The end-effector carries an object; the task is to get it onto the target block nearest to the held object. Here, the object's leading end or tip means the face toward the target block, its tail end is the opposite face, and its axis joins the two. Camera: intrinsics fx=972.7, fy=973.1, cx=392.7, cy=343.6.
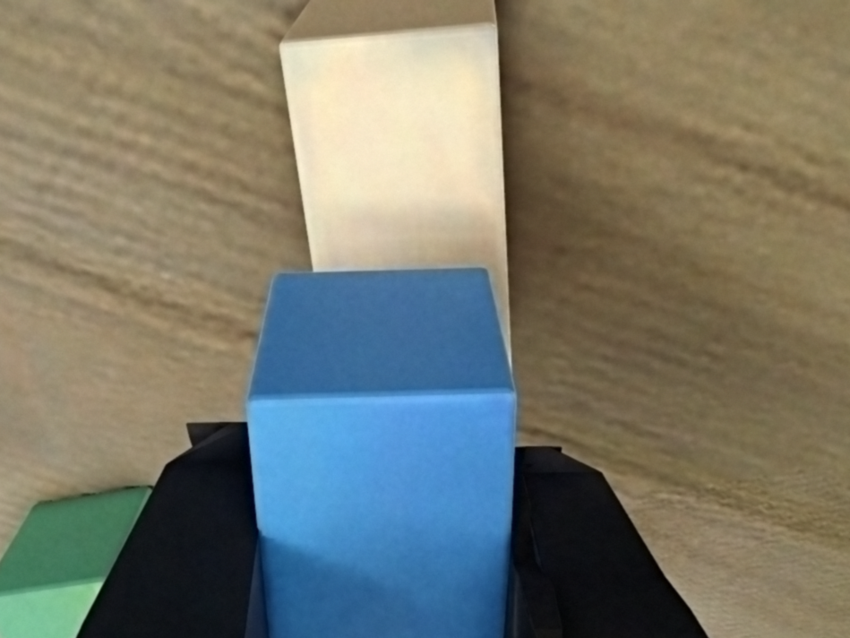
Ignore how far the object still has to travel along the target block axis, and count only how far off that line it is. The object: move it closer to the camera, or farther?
Closer

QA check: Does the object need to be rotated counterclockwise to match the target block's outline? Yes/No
Yes

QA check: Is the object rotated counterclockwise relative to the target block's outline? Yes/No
No

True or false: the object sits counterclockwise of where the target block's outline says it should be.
False.

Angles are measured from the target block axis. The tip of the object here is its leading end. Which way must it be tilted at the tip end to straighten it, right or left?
right
